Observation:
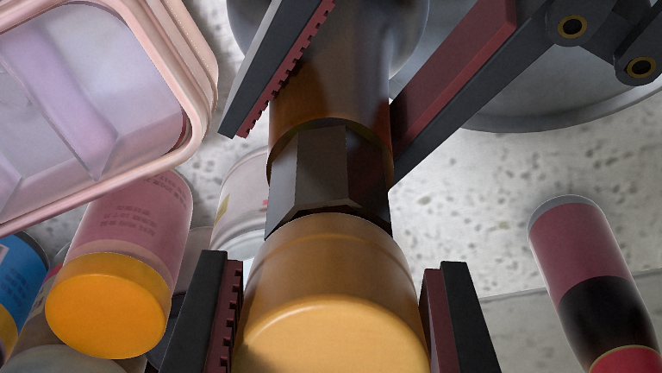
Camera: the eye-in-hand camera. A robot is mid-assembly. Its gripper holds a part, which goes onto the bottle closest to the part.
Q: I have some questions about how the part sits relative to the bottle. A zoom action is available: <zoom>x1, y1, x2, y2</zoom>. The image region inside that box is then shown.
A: <zoom>180, 63, 490, 373</zoom>
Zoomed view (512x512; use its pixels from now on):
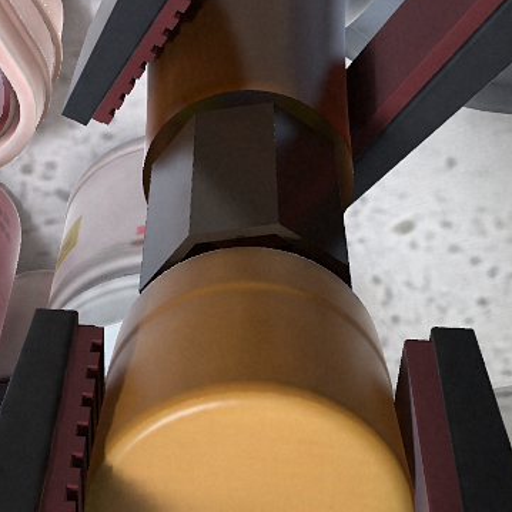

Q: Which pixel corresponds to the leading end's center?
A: (247,365)

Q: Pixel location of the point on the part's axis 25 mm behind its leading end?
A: (248,491)

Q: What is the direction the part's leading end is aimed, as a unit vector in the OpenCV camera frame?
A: [0.00, -0.40, 0.92]

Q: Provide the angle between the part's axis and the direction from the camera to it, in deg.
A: 31°

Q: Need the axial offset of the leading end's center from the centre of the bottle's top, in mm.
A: 7 mm

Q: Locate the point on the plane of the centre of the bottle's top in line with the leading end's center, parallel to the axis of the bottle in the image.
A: (247,329)

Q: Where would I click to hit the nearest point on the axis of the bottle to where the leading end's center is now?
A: (249,350)

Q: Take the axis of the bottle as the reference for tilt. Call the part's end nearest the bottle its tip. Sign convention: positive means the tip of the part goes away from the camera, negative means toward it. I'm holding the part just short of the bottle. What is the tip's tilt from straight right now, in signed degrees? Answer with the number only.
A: 12

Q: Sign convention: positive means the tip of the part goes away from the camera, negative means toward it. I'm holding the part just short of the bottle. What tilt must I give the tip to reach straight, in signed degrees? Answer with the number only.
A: -12

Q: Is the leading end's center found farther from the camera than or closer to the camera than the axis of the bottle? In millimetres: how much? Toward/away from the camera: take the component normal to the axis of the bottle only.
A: Farther, 3 mm

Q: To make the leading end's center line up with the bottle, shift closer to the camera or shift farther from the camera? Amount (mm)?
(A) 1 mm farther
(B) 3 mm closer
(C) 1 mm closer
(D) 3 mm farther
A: B

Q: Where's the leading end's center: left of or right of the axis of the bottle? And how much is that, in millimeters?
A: 0 mm
